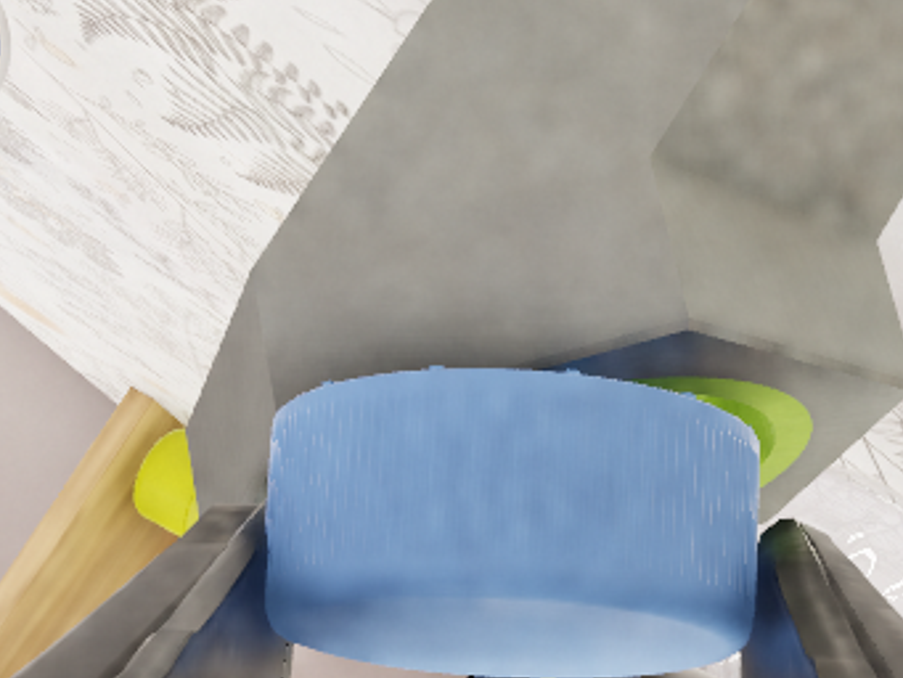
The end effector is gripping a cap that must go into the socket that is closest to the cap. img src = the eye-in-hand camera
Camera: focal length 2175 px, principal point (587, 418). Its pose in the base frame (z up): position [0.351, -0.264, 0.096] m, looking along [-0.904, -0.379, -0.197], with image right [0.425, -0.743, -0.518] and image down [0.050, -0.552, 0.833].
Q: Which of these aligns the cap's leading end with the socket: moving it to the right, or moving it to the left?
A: Right
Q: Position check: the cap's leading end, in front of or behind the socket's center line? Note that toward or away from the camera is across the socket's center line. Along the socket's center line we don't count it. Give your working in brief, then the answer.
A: Leading end at (517, 436), socket at (557, 485)
Gap along the axis ≈ 4.2 mm
Pushed straight in, it lands at (505, 380)
Its miss has a component of 113.5 px toward the viewer
Scale that way ≈ 4.65 px/mm
Offset = 113.5 / 4.65 = 24.4 mm
So: In front
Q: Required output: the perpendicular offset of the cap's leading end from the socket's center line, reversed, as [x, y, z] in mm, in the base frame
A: [-19.0, -15.4, 0.3]
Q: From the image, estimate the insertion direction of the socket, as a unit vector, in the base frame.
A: [-0.44, 0.53, -0.72]
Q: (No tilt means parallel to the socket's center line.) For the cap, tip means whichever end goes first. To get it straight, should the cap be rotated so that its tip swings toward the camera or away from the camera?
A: Away from the camera
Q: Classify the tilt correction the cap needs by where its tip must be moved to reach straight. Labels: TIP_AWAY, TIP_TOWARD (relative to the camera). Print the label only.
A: TIP_AWAY
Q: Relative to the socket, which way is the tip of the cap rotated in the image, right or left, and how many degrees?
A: Right, 14 degrees
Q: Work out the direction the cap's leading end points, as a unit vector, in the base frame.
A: [-0.28, 0.40, -0.87]
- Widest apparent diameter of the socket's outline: 451 px
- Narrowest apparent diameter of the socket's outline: 143 px
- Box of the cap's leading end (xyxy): [273, 363, 759, 495]
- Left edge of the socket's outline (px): (337, 533)
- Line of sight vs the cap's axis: 75°
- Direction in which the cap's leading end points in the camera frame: [0.04, -0.96, 0.28]
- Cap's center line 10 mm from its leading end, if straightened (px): (546, 576)
